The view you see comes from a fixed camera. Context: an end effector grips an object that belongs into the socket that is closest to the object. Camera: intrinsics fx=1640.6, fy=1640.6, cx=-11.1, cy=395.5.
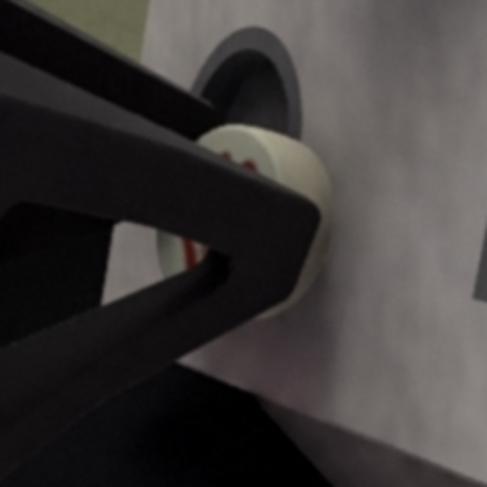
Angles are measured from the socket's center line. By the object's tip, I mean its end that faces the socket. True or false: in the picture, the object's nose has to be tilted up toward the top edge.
True
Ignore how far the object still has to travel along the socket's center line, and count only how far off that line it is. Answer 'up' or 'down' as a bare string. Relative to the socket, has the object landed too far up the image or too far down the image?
down
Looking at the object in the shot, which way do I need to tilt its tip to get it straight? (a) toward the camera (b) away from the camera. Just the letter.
a
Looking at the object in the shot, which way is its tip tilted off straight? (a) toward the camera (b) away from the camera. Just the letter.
b
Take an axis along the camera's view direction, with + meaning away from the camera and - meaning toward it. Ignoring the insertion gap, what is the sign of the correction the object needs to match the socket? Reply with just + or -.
+
